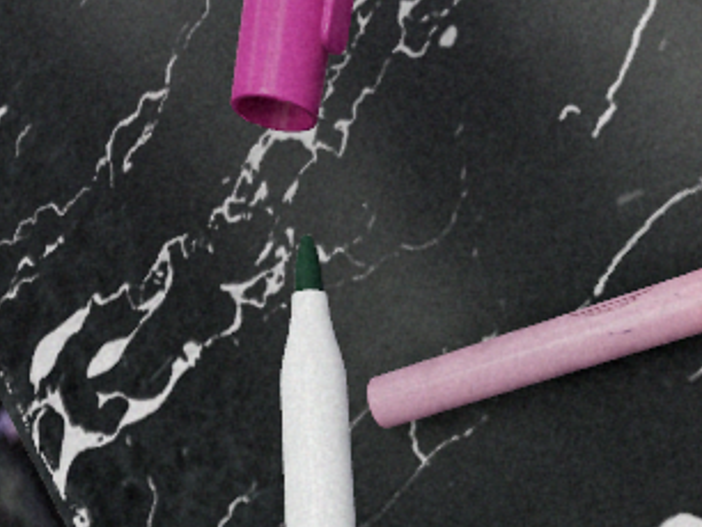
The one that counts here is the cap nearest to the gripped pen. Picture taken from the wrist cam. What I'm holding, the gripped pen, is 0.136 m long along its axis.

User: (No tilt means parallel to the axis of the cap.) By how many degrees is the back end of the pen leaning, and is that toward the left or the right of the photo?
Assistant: 12°, toward the right.
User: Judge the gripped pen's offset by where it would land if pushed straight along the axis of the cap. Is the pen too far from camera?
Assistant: No
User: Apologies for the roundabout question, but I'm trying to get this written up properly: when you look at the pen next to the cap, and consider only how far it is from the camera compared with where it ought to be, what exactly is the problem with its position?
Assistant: It's too close to the camera
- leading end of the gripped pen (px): (306, 234)
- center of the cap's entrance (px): (274, 114)
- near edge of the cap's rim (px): (275, 99)
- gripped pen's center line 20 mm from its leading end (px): (314, 405)
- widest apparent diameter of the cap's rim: 76 px
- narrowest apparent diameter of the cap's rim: 29 px
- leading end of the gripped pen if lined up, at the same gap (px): (256, 238)
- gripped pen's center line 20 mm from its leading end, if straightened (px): (281, 403)
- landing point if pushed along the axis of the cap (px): (325, 105)
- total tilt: 12°
